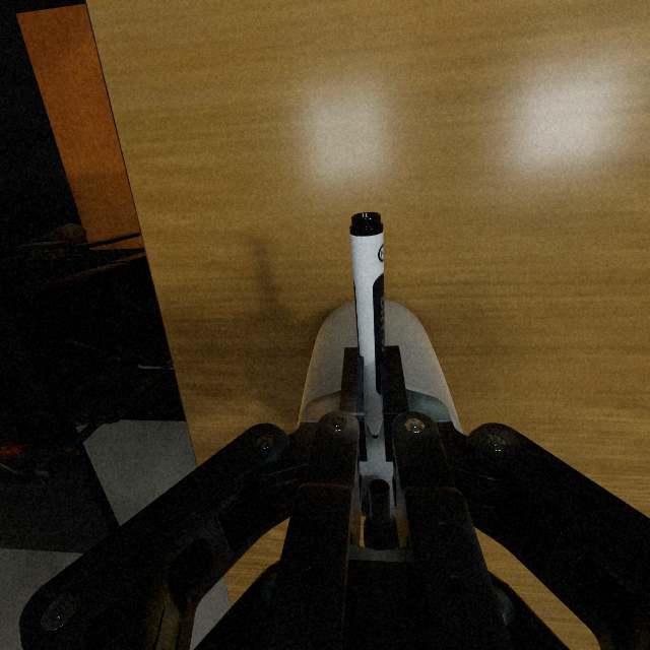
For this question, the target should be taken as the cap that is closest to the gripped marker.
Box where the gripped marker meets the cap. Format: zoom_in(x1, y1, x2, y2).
zoom_in(290, 350, 450, 510)
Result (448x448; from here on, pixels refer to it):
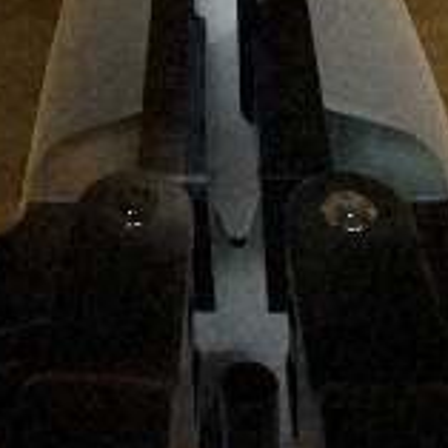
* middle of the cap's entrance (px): (248, 382)
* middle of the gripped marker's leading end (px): (238, 248)
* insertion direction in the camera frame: [0.10, 0.93, 0.35]
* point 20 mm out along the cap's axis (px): (242, 286)
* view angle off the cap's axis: 44 deg
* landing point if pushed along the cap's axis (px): (246, 382)

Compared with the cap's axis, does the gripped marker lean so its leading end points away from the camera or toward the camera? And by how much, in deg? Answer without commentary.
away, 7 deg

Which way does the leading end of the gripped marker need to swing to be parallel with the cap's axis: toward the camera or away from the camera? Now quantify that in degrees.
toward, 7 deg

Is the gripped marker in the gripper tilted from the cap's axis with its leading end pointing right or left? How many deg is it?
left, 1 deg
